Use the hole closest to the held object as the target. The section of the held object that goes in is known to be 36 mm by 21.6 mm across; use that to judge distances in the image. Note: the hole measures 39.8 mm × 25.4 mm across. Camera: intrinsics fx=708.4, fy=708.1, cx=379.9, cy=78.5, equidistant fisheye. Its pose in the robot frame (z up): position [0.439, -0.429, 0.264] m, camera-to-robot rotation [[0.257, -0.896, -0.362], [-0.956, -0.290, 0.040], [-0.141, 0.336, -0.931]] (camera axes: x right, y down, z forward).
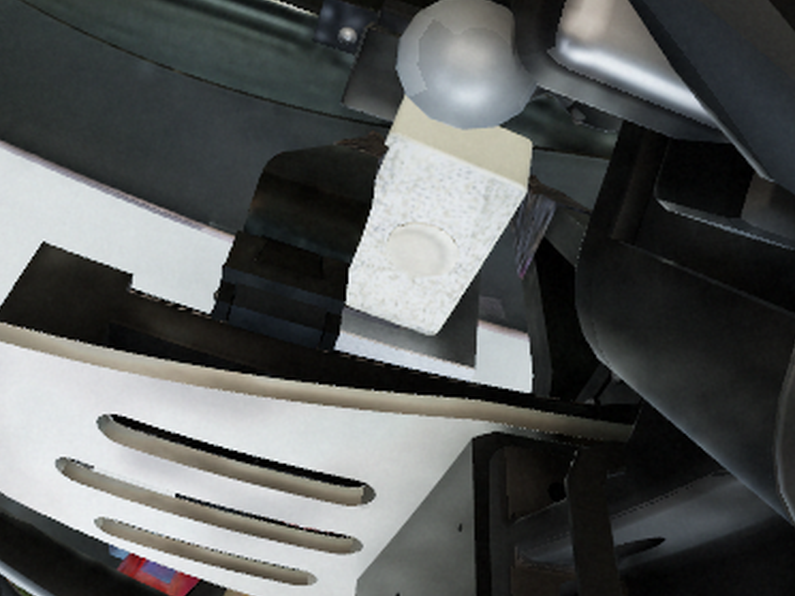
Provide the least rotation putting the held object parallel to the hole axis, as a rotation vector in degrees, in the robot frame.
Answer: [0, 12, 2]
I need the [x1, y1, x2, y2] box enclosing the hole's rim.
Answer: [285, 250, 415, 332]
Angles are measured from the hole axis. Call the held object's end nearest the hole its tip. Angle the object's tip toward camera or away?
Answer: toward
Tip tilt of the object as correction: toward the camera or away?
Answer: As correction, the tip should be tilted 12° toward the camera.
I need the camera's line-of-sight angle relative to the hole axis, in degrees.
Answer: 52
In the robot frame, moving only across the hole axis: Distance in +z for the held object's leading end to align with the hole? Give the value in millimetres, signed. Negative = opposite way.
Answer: -2.0
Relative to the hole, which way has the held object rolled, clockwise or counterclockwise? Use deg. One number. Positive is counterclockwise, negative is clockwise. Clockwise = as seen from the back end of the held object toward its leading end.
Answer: -3
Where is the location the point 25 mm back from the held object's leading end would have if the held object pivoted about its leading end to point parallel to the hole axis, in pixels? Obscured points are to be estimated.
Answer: (411, 233)
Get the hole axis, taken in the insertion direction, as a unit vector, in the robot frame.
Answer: [-1.00, 0.00, 0.00]
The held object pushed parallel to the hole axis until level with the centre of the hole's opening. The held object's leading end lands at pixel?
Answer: (386, 304)
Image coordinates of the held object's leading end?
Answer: (389, 295)
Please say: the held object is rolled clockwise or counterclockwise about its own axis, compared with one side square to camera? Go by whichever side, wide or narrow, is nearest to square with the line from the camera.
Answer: counterclockwise
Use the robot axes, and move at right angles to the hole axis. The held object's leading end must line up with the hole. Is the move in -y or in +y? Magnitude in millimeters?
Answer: 11.6 mm +y
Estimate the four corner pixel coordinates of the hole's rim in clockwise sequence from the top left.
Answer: (304, 250), (415, 285), (407, 332), (285, 294)
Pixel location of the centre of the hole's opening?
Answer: (353, 290)
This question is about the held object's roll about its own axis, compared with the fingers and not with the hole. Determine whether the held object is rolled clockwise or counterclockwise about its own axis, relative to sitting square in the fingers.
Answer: clockwise
